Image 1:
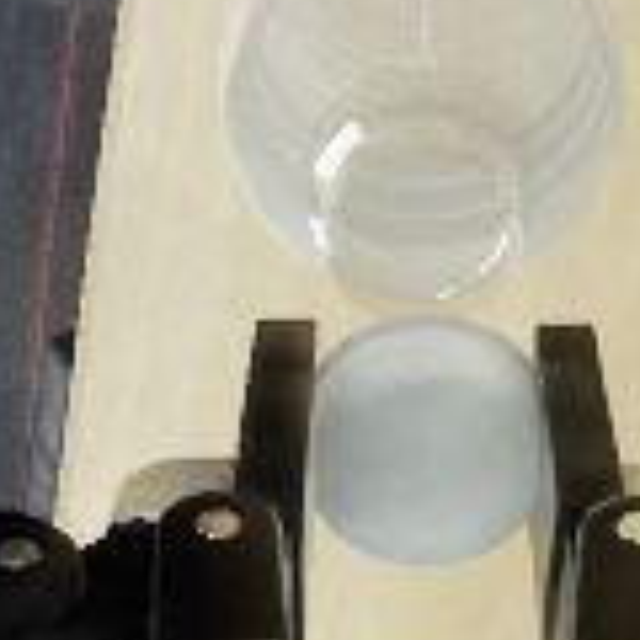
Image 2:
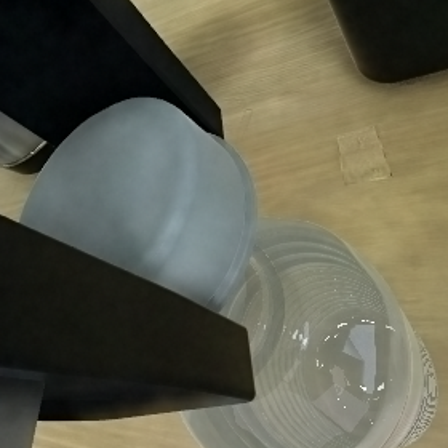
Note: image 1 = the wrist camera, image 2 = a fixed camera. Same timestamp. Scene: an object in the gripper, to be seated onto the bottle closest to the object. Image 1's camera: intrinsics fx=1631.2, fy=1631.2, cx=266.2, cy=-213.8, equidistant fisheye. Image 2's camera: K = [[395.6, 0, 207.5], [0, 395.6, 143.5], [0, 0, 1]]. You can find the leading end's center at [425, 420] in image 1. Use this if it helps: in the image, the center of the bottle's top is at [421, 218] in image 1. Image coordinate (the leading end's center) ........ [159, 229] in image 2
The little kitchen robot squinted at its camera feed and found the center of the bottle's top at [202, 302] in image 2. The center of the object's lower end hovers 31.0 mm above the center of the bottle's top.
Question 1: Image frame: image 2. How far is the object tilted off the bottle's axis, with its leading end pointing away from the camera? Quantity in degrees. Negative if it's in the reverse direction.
-3
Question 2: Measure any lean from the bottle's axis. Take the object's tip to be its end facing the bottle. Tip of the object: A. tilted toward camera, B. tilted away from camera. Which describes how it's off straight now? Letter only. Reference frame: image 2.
A
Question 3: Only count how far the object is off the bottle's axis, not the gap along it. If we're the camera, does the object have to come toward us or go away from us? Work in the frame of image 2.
away from us
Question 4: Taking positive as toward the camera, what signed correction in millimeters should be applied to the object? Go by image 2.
-8.5 mm
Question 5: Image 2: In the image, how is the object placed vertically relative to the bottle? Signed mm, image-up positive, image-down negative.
+6.8 mm
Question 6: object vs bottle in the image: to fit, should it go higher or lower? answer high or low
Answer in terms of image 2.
low
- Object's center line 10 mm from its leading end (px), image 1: [425, 466]
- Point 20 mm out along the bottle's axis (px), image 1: [420, 295]
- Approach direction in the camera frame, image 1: [0.09, -0.22, 0.97]
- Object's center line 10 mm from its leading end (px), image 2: [105, 200]
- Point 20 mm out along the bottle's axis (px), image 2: [141, 276]
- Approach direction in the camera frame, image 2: [0.48, 0.50, 0.72]
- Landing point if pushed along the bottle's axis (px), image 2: [252, 285]
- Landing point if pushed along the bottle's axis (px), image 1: [426, 289]
